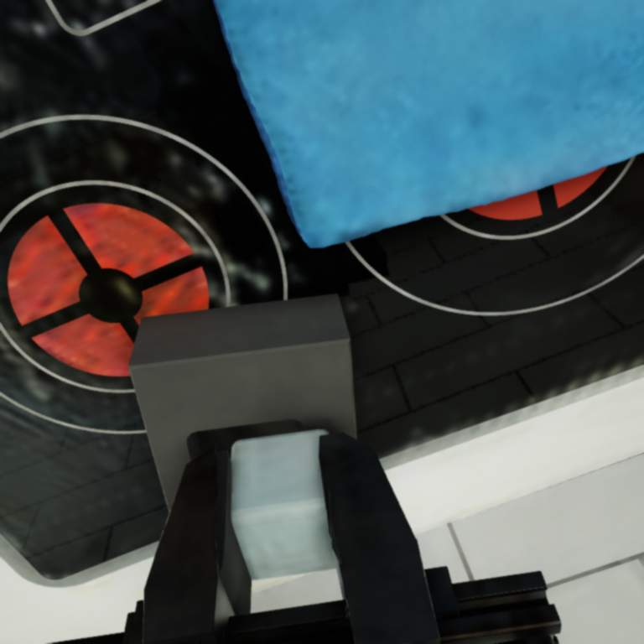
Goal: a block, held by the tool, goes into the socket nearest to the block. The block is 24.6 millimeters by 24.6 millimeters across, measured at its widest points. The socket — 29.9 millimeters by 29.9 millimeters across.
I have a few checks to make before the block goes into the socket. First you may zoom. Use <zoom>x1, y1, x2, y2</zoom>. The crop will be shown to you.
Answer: <zoom>90, 200, 460, 570</zoom>
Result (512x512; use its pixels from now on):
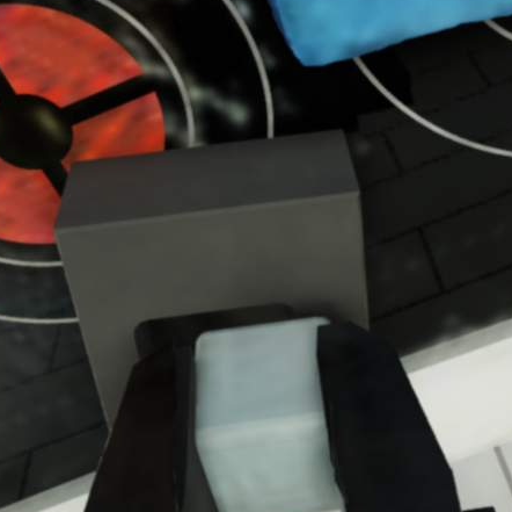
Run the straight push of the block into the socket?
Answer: Not yet. Swing the block's back end 5° nearer to the camera, pivoting on its leading end. Twist it 2° clockwise, as seen from its back end. Shift the block 9.1 mm to the left and 5.1 mm further from the camera. Then push it straight in.
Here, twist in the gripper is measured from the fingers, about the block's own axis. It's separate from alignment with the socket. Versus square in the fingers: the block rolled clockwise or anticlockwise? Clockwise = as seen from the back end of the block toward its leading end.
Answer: clockwise
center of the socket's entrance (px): [223, 372]
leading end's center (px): [272, 365]
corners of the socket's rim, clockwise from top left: [130, 322], [293, 300], [307, 418], [158, 438]
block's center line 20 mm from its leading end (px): [275, 456]
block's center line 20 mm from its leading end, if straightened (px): [279, 448]
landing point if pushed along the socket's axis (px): [270, 348]
